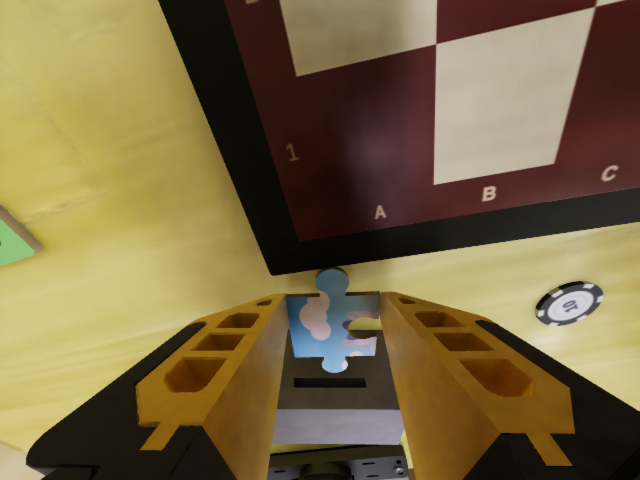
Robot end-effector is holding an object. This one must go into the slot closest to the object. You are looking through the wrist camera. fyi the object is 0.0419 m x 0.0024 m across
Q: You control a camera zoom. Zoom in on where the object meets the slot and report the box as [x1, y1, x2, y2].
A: [250, 250, 440, 440]
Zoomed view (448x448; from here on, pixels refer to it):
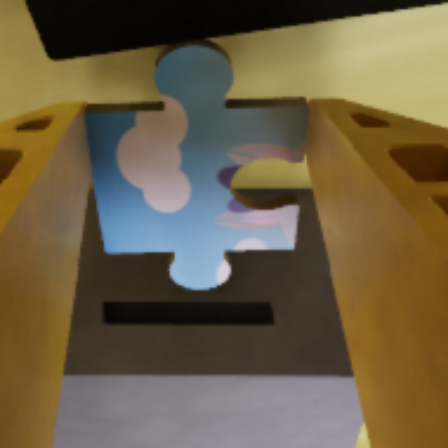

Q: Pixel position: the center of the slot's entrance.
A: (187, 313)

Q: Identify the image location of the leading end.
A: (200, 284)

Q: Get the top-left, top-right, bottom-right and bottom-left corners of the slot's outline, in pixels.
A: (102, 301), (271, 302), (275, 324), (100, 324)

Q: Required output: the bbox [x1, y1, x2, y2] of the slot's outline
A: [100, 301, 275, 324]

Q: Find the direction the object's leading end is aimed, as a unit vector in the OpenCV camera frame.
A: [0.05, 0.88, 0.46]

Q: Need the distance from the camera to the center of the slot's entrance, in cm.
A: 15.7 cm

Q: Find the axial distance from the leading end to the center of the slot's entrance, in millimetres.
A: 19.0 mm

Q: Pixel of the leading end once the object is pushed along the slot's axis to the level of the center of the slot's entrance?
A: (198, 329)

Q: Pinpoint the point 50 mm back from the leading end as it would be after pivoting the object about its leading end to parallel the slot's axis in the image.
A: (204, 126)

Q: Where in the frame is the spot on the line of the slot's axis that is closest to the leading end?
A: (187, 268)

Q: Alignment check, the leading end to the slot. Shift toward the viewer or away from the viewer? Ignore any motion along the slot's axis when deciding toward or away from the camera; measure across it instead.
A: away

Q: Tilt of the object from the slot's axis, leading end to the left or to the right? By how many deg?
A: right, 2.1 deg

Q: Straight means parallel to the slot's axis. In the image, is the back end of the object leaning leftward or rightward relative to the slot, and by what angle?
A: Leftward, 2.1°
